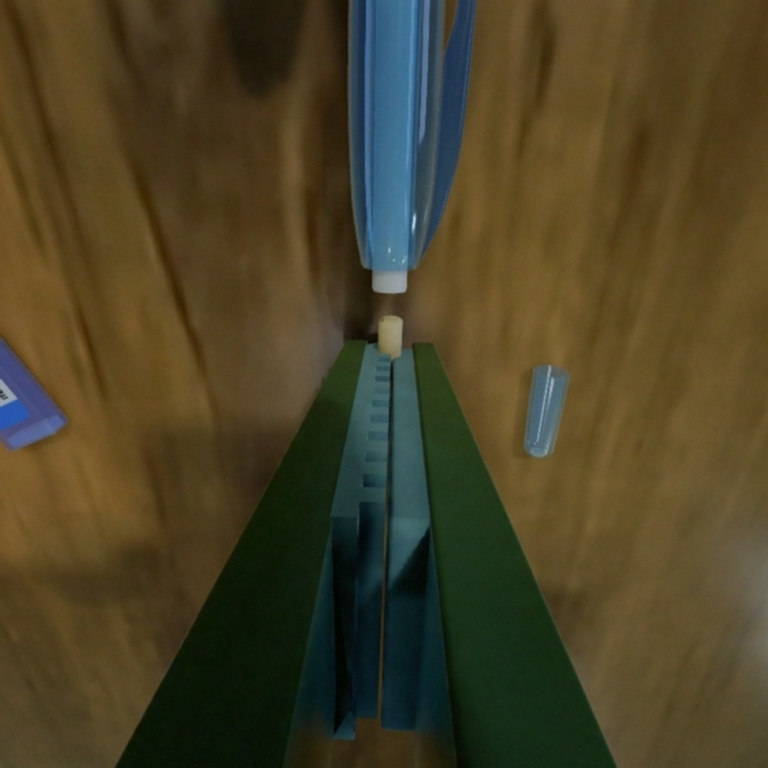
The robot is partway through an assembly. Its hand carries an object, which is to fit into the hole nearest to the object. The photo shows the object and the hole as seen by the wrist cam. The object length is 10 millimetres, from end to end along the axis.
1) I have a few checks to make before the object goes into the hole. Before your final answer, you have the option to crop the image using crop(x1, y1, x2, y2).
crop(310, 250, 450, 390)
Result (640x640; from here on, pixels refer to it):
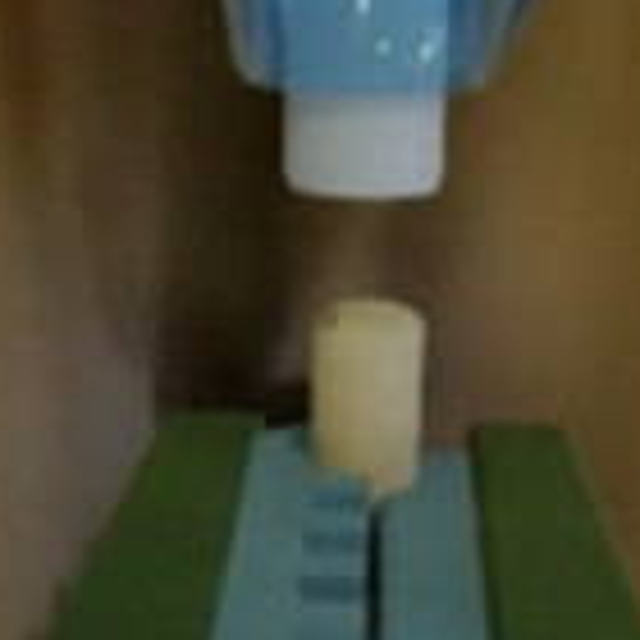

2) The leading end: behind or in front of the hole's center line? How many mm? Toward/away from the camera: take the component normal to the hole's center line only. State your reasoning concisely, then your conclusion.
Leading end at (369, 313), hole at (362, 184)
Gap along the axis ≈ 5.7 mm
Pushed straight in, it lands at (373, 134)
Its miss has a component of 50.1 px away from the viewer
Scale that way ≈ 5.25 px/mm
Offset = 50.1 / 5.25 = 9.5 mm
Answer: Behind, 9.5 mm

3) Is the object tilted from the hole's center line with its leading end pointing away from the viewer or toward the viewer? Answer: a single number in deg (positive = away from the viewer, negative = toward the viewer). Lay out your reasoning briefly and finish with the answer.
Leading end at (369, 313)
10 mm back along its center line: (359, 592)
If it were straight, that would be at (362, 603)
The difference has a component of 9.9 px away from the viewer
At about 9.99 px/mm, that's 9.9 / 9.99 = 1.0 mm
Its back end leans asin(1.0 / 10) = 6° that way, so its leading end points toward the viewer
Answer: -6

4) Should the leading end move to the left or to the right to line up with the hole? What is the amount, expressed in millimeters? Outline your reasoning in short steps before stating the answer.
Leading end at (369, 313), hole at (362, 184)
Gap along the axis ≈ 5.7 mm
Pushed straight in, it lands at (373, 134)
Its miss has a component of 9.0 px to the right
Scale that way ≈ 33.93 px/mm
Offset = 9.0 / 33.93 = 0.3 mm
Answer: Left, 0.3 mm
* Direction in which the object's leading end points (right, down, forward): [0.03, -0.90, -0.44]
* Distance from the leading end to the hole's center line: 9.5 mm
